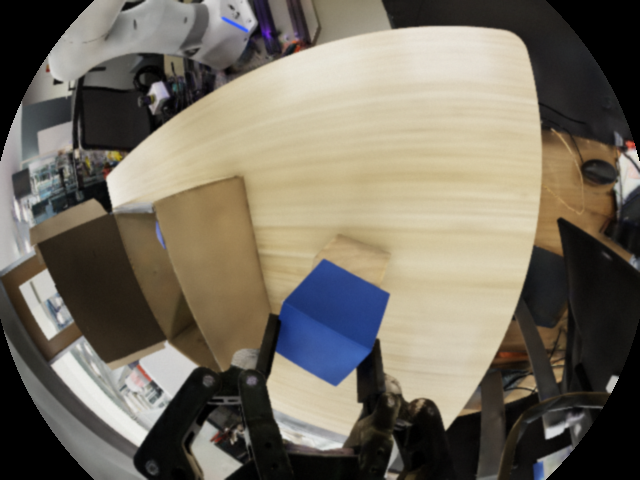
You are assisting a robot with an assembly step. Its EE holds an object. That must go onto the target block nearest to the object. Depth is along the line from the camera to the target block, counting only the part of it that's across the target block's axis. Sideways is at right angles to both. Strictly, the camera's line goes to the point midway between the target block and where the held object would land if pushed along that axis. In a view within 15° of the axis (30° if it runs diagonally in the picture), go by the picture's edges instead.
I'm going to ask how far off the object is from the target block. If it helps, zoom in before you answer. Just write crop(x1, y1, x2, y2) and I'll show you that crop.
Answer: crop(280, 200, 470, 390)
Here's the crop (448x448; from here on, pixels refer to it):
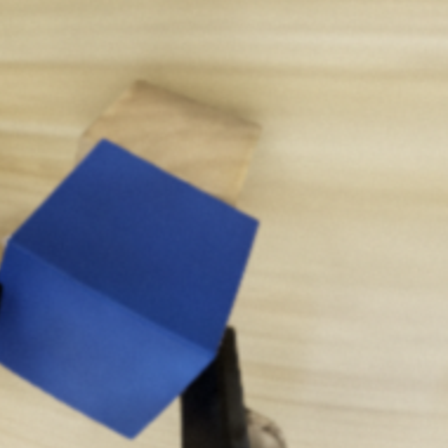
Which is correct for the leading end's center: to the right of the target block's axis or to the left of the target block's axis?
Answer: Right
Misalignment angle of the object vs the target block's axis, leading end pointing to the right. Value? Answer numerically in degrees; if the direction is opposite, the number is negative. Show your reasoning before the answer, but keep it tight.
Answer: Leading end at [150, 237]
50 mm back along its center line: [78, 354]
If it were straight, that would be at [79, 355]
The difference has a component of 1.3 px to the left
At about 4.12 px/mm, that's 1.3 / 4.12 = 0.3 mm
Its rear end leans asin(0.3 / 50) = 0° that way
Final answer: 0
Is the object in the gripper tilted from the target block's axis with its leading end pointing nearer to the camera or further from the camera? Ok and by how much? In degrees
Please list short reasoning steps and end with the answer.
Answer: If it were straight, the object would be seen about 42° from end-on
It's seen about 43° from end-on
Its rear end leans 43 - 42 = 1° further from the camera, so its leading end points nearer to the camera
Final answer: Nearer, 1°
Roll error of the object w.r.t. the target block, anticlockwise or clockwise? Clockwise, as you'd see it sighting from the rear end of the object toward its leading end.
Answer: Clockwise
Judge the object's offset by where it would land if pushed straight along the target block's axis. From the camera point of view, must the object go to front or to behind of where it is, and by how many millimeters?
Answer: To behind, 4.7 mm
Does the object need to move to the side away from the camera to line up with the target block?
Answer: Yes
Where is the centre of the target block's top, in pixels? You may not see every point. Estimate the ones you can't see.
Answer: [136, 230]
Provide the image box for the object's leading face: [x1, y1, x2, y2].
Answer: [59, 135, 261, 320]
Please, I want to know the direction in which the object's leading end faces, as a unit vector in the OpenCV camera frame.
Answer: [0.42, -0.38, 0.83]
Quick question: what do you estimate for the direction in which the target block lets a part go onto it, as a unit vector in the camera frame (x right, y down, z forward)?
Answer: [0.41, -0.38, 0.83]
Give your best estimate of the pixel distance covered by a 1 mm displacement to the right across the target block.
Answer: 3.1
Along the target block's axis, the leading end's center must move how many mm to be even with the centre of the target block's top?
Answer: 4.5 mm
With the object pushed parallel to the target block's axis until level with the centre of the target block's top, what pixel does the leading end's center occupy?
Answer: [155, 228]
